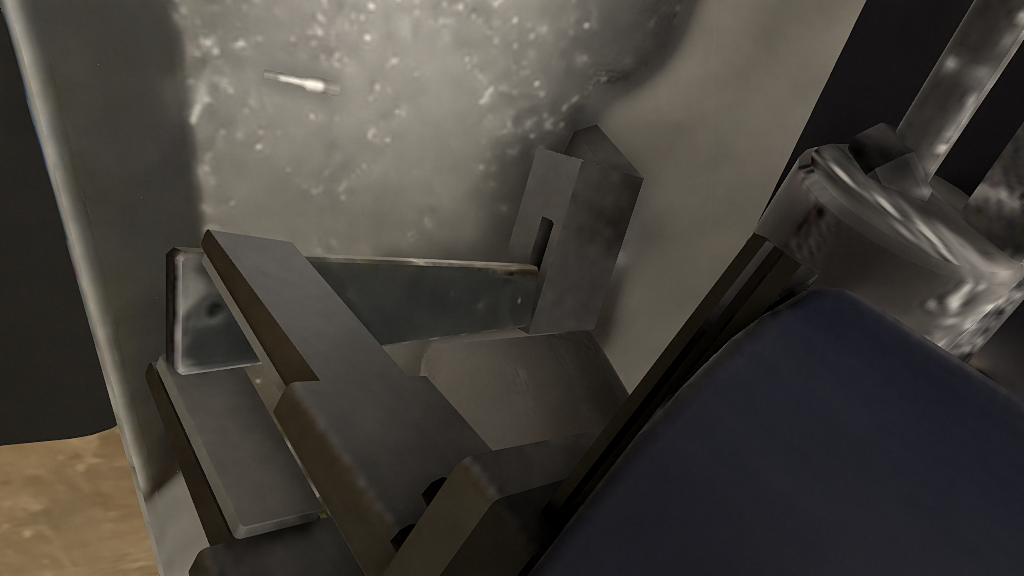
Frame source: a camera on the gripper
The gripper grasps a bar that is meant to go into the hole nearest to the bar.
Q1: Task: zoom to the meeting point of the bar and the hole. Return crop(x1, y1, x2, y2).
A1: crop(350, 140, 610, 400)
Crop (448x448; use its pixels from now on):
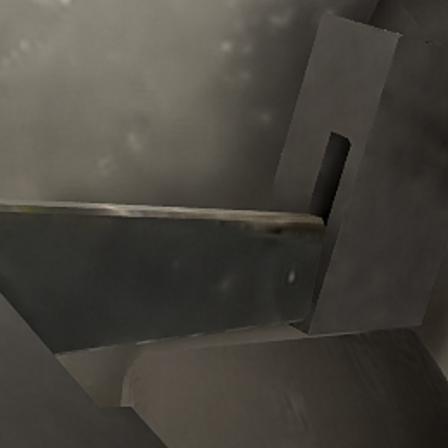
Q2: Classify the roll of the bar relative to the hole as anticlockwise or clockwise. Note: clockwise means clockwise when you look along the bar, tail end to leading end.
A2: Anticlockwise
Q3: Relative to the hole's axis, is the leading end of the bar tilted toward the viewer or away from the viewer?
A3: Away
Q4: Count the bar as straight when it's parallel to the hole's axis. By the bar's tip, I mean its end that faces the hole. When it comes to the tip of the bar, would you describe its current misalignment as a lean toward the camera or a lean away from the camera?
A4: Away
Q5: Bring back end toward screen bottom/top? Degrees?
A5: Toward screen top, 2°
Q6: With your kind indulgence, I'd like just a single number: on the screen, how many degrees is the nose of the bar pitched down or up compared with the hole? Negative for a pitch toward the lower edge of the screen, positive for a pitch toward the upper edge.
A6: +2°
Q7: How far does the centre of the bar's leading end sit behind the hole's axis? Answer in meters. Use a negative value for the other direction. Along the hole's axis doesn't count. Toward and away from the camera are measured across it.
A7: +0.0015
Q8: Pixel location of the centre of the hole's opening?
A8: (325, 189)
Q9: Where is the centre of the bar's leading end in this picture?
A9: (311, 266)
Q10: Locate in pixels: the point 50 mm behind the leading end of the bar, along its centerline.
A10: (151, 276)
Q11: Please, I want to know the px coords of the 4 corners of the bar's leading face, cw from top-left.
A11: (311, 214), (329, 219), (311, 319), (293, 313)
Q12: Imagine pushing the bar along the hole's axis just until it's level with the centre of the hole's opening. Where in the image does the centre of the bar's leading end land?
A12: (317, 266)
